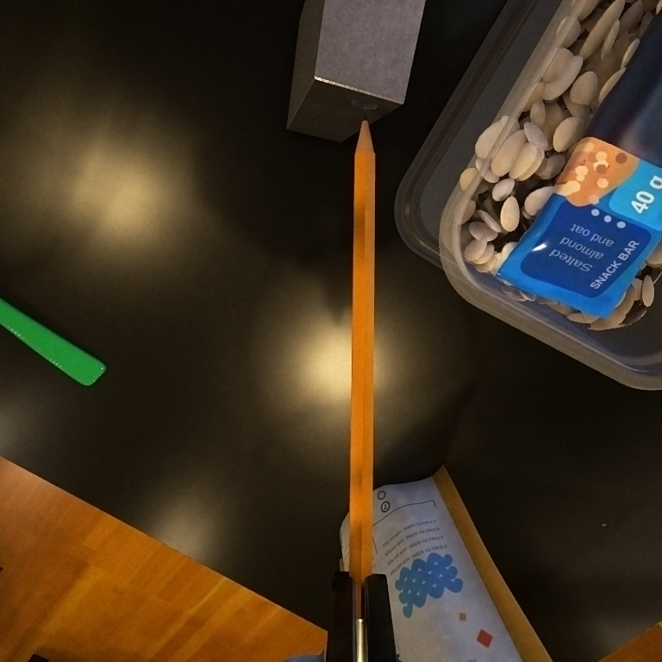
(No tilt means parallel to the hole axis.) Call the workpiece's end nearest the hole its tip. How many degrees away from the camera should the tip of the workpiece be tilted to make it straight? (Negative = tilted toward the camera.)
-24°
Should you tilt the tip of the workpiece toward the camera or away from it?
toward
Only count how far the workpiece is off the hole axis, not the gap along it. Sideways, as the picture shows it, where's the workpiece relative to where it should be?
Too far right
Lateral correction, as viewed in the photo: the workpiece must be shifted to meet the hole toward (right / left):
Left
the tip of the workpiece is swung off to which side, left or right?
left
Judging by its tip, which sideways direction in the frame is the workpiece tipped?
Left
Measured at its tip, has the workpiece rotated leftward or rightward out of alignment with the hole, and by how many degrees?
Leftward, 9°
